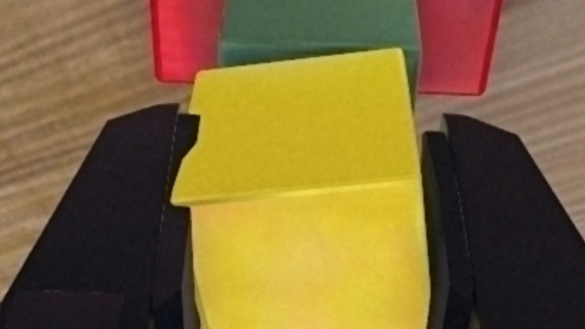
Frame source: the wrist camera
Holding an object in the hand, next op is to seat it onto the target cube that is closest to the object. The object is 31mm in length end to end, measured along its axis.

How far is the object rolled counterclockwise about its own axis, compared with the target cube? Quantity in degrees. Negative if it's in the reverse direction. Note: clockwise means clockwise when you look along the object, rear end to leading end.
10

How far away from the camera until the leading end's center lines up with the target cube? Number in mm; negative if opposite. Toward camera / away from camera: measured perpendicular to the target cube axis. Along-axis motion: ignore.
1

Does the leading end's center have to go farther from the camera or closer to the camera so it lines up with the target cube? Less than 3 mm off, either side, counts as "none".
none

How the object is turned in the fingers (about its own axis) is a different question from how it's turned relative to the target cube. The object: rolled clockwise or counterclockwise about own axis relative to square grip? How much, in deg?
9 degrees counterclockwise

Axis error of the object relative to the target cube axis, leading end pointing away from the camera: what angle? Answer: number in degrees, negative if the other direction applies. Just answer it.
4

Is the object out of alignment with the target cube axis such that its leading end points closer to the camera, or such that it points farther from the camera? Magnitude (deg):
4 degrees farther
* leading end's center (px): [310, 143]
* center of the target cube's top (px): [315, 128]
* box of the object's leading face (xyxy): [195, 44, 416, 229]
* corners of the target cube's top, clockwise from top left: [215, 41], [424, 49], [403, 206], [220, 198]
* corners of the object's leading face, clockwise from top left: [195, 69], [402, 44], [416, 211], [231, 229]
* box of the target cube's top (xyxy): [215, 41, 424, 206]
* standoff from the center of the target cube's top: 4 mm
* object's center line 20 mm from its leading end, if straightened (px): [307, 238]
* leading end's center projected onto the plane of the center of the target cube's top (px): [311, 126]
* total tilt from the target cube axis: 4 degrees
